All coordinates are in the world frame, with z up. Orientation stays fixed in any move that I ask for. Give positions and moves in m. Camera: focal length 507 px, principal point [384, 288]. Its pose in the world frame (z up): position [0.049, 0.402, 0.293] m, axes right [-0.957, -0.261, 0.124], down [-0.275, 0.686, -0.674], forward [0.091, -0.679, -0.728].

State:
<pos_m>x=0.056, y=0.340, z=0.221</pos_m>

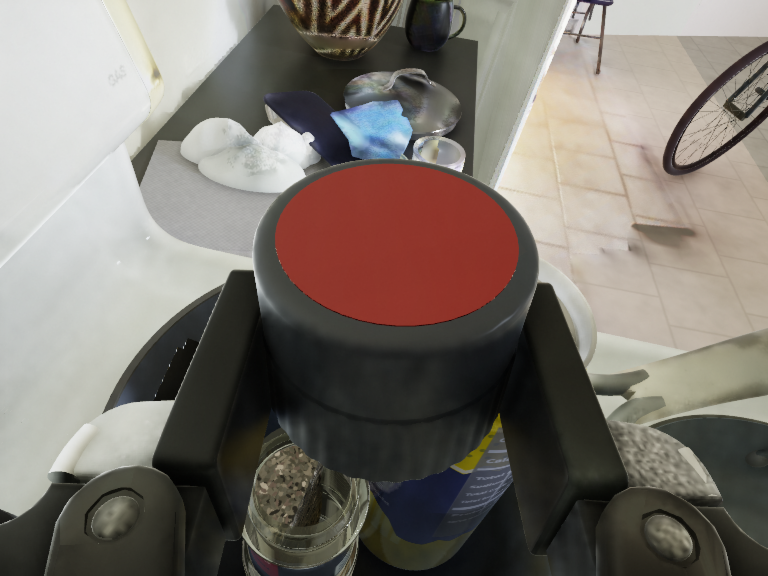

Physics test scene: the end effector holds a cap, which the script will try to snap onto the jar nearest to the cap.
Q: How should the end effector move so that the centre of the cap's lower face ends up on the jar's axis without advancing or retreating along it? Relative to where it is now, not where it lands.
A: x=0.016, y=-0.001, z=0.000

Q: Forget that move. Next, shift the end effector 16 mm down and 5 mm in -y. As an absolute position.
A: x=0.056, y=0.335, z=0.205
